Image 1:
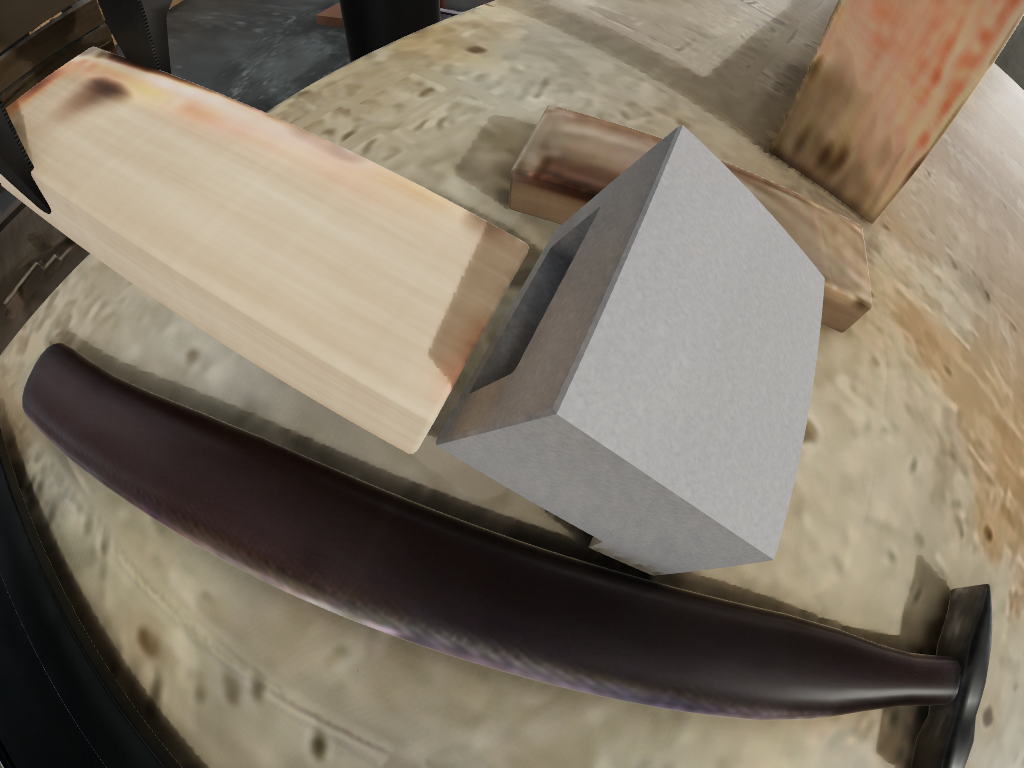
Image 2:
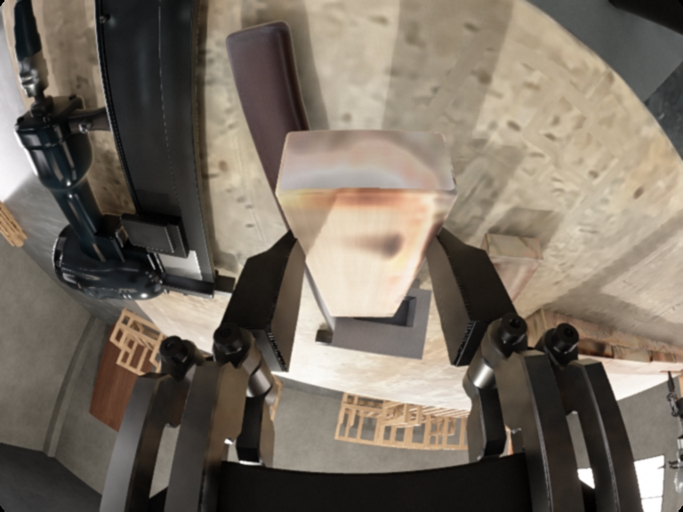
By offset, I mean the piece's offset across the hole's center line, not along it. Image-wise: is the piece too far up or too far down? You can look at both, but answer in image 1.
Too far down
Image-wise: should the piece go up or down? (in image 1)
Up
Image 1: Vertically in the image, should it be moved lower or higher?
Higher
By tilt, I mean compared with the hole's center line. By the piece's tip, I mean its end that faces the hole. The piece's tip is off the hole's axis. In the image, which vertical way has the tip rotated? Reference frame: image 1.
Up
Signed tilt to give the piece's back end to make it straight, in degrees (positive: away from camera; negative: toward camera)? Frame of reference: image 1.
-8°
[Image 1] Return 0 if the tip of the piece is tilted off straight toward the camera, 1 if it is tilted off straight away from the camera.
0
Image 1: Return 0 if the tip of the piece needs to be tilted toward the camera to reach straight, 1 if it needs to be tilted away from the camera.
1
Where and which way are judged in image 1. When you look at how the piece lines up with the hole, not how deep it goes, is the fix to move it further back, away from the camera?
Yes
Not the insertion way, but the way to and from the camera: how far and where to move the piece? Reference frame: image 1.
7 mm farther from the camera
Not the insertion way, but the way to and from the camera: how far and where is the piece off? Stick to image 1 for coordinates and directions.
7 mm too close to the camera
